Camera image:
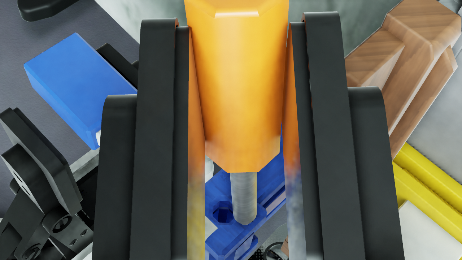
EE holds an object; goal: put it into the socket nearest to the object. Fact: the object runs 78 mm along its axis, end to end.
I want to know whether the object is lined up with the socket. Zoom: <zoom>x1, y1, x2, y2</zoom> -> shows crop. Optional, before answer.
<zoom>180, 130, 310, 260</zoom>
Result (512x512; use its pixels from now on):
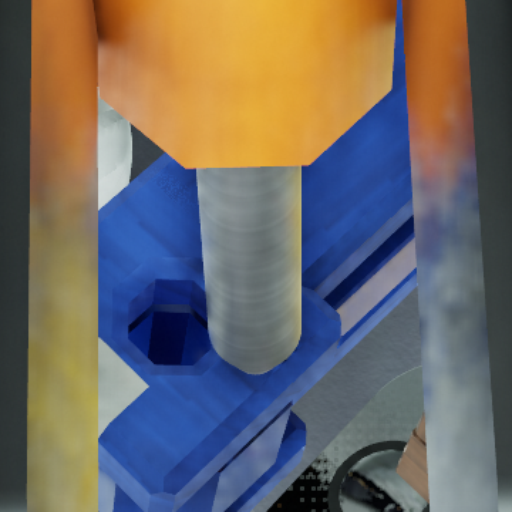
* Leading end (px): (255, 355)
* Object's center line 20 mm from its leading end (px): (250, 202)
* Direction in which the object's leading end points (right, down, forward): [0.04, 0.58, 0.81]
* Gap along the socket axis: 8.2 mm
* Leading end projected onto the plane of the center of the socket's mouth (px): (244, 399)

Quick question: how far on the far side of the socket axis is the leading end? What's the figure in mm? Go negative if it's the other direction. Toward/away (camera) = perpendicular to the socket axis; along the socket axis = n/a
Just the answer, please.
-5.0

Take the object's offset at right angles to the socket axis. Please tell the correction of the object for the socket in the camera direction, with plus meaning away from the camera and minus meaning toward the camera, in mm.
+5.0 mm

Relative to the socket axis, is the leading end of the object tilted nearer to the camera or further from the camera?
Nearer

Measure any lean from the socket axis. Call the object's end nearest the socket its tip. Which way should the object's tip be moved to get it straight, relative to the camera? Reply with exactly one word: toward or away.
away

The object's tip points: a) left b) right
b

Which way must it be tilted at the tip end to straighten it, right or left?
left
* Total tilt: 8°
